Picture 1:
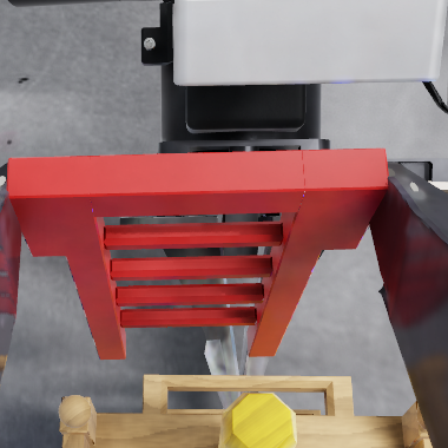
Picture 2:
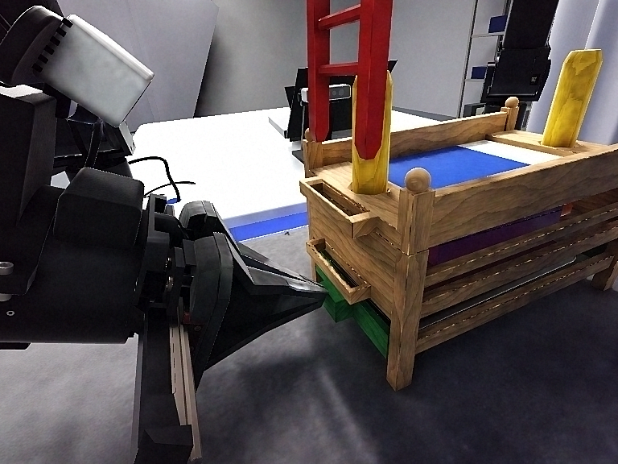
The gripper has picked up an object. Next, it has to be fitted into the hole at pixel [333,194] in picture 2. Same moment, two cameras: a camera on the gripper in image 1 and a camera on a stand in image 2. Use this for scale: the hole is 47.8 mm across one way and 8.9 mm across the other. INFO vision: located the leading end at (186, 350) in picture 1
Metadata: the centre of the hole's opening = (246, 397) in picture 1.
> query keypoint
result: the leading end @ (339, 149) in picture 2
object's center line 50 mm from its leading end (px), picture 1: (189, 286)
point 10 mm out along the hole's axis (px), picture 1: (248, 388)
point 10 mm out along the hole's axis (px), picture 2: (333, 175)
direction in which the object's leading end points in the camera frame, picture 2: [0.02, 0.90, 0.44]
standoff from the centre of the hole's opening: 27.4 mm
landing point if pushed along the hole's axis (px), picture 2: (341, 209)
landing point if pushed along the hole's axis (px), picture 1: (187, 380)
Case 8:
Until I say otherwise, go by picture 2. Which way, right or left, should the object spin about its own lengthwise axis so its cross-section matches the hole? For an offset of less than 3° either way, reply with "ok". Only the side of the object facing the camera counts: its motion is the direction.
ok
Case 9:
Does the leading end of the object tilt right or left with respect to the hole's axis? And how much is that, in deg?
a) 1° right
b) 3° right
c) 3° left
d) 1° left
c
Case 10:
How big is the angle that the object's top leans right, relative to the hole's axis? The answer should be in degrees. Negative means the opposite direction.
+3
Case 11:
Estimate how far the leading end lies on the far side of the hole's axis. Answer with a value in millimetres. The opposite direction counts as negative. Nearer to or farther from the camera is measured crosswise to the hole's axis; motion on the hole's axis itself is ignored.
-18.2
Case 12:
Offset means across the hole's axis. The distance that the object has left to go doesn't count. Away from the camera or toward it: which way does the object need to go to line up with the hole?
away
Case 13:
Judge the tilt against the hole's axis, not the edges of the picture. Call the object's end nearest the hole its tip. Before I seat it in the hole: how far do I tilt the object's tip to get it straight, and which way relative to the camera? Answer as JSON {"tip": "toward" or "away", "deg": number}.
{"tip": "away", "deg": 3}
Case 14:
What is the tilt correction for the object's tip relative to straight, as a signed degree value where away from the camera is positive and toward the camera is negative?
+3°
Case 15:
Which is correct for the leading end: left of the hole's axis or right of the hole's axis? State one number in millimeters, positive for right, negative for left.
+3.3
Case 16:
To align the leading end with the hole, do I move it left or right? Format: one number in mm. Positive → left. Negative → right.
+3.3
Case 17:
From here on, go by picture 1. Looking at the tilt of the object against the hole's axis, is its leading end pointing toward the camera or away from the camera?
away
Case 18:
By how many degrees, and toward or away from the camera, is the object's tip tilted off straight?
4 degrees, away from the camera.
